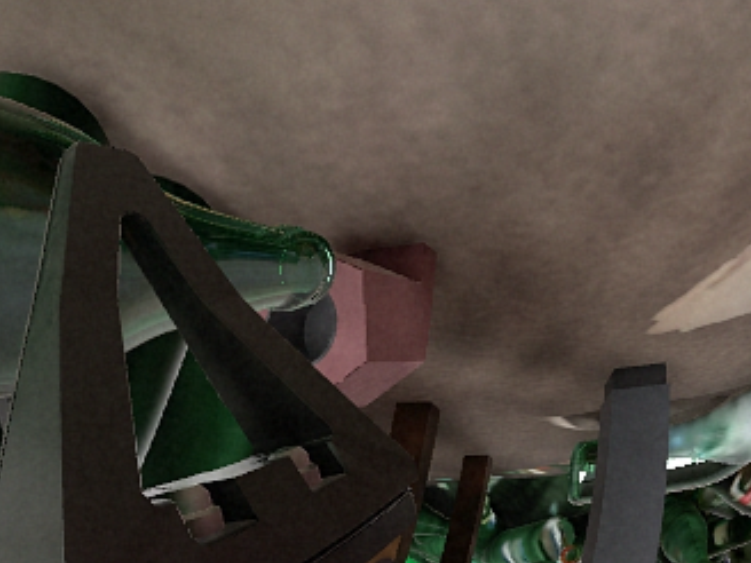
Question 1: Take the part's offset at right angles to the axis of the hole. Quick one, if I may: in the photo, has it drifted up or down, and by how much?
Up, 21 mm
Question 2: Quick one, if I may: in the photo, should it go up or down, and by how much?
Down, 21 mm
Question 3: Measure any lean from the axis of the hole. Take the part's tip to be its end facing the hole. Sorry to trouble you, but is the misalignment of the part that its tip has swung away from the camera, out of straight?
Yes
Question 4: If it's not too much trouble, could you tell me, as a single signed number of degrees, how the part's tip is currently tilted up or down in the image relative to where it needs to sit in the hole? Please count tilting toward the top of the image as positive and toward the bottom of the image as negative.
+7°
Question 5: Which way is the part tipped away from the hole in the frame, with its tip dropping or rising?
rising
